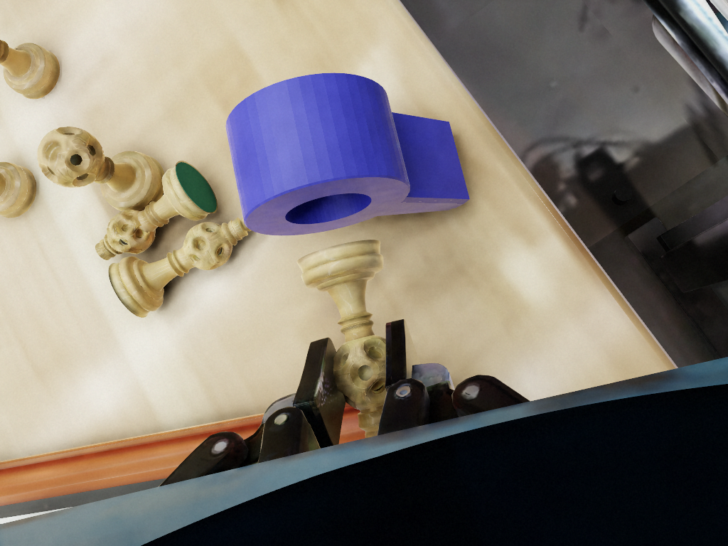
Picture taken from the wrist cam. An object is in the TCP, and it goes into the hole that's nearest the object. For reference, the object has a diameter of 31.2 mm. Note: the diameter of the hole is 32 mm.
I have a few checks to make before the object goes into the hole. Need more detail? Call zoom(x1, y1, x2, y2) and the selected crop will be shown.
zoom(160, 150, 520, 510)
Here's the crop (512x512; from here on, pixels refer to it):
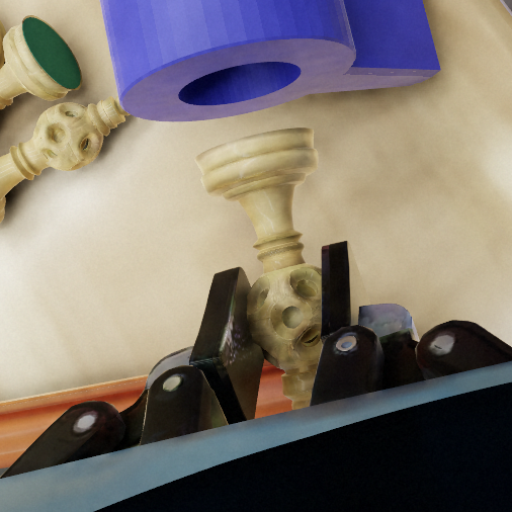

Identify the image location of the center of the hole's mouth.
(240, 84)

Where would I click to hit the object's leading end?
(254, 146)

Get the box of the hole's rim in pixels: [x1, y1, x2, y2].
[178, 61, 300, 105]

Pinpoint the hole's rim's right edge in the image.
(301, 71)

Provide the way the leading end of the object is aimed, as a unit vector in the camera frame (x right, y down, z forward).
[-0.24, -0.96, 0.13]

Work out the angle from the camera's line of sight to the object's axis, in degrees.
80 degrees

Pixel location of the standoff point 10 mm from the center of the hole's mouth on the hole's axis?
(248, 121)

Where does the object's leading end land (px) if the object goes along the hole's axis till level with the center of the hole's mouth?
(241, 86)

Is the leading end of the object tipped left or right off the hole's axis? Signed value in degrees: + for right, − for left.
-1

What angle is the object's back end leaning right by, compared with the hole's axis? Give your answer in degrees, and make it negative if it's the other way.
1

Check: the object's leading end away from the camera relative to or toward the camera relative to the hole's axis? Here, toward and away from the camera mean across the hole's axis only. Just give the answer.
Away

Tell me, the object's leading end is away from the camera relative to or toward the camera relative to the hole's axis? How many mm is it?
Away, 1.7 mm

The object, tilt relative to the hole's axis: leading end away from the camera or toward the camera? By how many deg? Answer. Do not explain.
Toward, 2 degrees
